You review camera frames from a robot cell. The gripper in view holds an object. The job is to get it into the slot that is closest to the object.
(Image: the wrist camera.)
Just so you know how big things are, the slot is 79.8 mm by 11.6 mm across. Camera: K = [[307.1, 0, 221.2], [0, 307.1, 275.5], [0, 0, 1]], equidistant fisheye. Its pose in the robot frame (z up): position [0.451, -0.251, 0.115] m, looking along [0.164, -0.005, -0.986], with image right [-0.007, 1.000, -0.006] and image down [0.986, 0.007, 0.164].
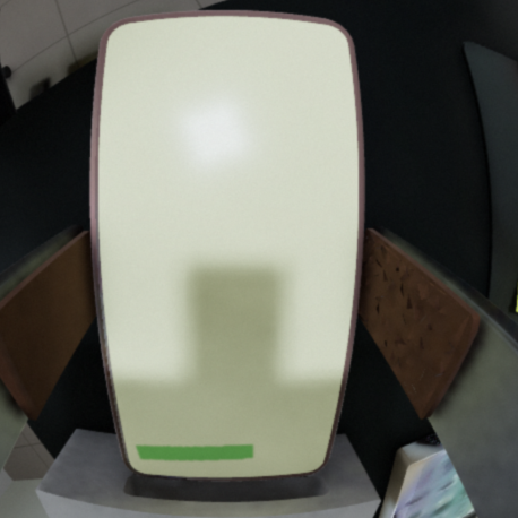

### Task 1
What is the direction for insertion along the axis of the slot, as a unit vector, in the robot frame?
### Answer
[1.00, 0.00, 0.00]
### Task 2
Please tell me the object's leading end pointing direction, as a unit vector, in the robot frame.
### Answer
[1.00, 0.01, -0.03]
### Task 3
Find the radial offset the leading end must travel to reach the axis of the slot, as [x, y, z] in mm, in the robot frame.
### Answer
[0.0, 0.4, 3.9]
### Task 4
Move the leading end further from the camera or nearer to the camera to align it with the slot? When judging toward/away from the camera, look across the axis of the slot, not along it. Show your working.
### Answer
Leading end at [225, 475], slot at [226, 491]
Gap along the axis ≈ 5.5 mm
Pushed straight in, it lands at [225, 484]
Its miss has a component of 6.9 px further from the camera
Scale that way ≈ 1.8 px/mm
Offset = 6.9 / 1.8 = 3.8 mm
=> Nearer
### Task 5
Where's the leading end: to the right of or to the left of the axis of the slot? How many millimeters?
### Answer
Left, 0.5 mm
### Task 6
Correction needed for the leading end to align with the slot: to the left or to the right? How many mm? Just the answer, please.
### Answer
Right, 0.5 mm
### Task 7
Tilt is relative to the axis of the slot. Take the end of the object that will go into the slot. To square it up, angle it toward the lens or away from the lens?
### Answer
Toward the lens
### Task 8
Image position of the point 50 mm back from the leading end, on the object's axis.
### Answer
[226, 365]
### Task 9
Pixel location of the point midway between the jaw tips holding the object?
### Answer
[228, 267]
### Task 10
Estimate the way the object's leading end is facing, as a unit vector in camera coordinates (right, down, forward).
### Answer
[0.00, 0.98, 0.19]
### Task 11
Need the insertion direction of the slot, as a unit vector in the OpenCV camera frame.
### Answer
[-0.01, 0.99, 0.16]
